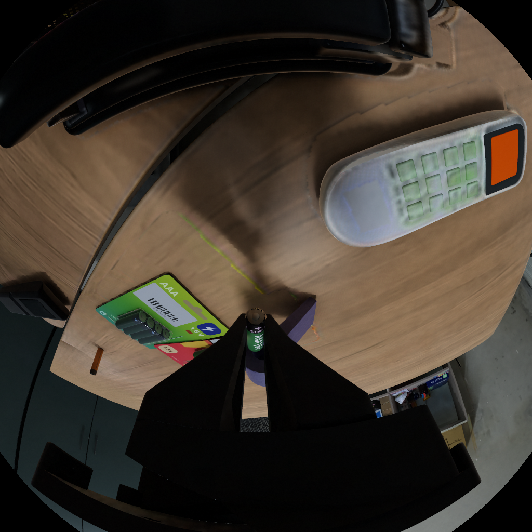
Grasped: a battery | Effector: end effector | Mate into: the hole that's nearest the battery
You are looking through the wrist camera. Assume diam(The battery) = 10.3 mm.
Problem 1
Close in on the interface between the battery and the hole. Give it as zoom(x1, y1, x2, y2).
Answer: zoom(220, 280, 320, 380)
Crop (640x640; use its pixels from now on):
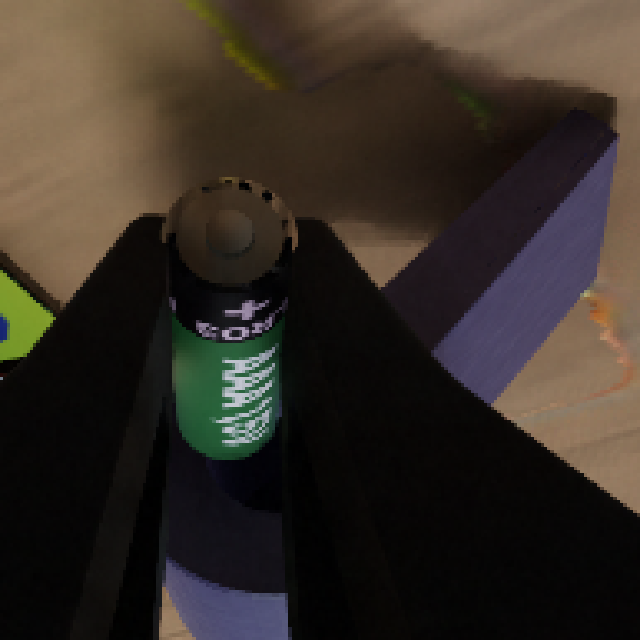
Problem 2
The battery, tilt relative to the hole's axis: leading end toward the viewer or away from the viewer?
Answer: Away
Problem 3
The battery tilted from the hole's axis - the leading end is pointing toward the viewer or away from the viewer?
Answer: Away
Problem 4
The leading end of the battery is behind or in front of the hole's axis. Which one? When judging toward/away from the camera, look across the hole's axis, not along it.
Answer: Behind
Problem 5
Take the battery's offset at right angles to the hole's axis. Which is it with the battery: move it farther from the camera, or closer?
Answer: Move it closer to the camera, 2.7 mm.
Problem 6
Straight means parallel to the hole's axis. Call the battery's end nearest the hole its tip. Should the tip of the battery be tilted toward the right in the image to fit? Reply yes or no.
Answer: yes
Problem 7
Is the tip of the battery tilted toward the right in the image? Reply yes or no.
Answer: no
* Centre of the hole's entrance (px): (280, 441)
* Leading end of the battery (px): (227, 413)
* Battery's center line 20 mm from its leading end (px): (228, 345)
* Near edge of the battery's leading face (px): (237, 460)
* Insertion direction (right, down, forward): [0.08, 0.72, 0.69]
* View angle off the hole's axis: 26°
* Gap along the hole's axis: 0.0038 m
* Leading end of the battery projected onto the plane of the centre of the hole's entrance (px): (231, 429)
